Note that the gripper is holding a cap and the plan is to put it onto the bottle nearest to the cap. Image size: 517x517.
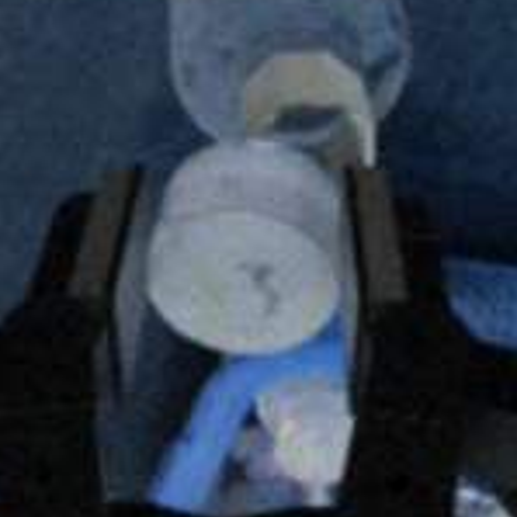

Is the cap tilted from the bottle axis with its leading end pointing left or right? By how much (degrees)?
right, 10 degrees
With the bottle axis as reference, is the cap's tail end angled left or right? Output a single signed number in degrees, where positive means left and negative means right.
10
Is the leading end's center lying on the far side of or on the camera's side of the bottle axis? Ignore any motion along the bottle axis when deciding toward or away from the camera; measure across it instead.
camera's side
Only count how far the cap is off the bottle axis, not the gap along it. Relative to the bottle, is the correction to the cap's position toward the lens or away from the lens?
Away from the lens
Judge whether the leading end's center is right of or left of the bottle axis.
left
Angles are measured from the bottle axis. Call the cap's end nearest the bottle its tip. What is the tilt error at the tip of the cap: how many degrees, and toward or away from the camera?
6° away from the camera
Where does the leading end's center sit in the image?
(254, 211)
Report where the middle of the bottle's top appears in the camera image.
(309, 155)
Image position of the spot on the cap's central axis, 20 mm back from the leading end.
(241, 283)
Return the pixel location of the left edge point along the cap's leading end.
(167, 216)
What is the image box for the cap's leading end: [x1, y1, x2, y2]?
[166, 136, 343, 279]
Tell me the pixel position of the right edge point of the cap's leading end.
(343, 206)
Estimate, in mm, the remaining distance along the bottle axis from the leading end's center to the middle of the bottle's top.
17.4 mm
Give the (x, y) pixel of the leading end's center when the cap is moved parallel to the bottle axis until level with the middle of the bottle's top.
(247, 153)
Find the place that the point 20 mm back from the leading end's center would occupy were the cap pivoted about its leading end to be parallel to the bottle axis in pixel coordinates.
(263, 289)
